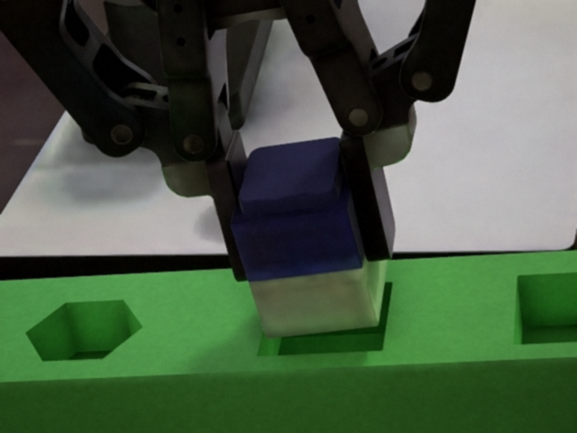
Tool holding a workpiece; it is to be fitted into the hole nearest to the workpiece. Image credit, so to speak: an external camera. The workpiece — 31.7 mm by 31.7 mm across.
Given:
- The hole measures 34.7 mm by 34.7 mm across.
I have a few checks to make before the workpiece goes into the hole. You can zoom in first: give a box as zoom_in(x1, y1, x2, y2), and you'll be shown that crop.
zoom_in(170, 110, 460, 400)
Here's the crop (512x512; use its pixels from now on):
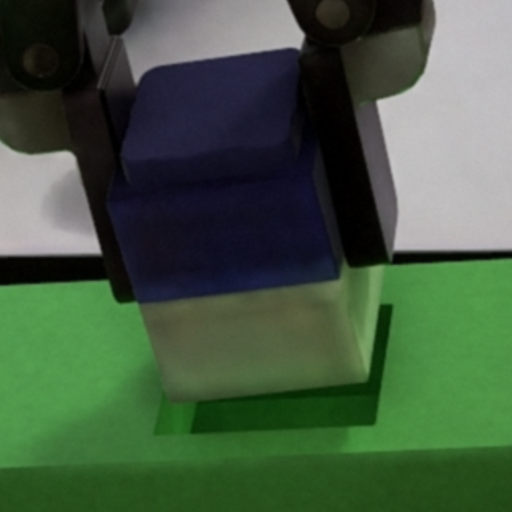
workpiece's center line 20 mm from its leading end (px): (249, 229)

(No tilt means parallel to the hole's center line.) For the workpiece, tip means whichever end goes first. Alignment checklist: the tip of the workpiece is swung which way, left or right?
right

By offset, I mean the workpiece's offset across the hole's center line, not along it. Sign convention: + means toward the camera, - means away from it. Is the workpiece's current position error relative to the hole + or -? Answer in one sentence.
The error is -.

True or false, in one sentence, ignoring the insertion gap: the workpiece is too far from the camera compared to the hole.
True, it is too far from the camera.

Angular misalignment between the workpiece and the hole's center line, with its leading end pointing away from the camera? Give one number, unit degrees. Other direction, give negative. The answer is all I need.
3.2

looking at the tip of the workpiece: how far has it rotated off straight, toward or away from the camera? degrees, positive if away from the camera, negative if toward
+3.2°
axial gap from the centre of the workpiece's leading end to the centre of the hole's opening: 5 mm
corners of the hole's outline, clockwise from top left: (181, 314), (393, 303), (375, 425), (152, 435)

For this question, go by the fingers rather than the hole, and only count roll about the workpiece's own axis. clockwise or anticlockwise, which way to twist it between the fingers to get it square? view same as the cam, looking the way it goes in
anticlockwise

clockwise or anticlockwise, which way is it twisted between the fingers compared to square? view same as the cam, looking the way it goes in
clockwise
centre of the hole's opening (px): (275, 368)

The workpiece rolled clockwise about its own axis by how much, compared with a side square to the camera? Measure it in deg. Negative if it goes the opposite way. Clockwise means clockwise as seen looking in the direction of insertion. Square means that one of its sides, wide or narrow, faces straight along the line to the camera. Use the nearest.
16.0
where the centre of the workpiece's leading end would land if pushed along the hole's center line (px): (284, 360)
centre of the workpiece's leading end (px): (279, 331)
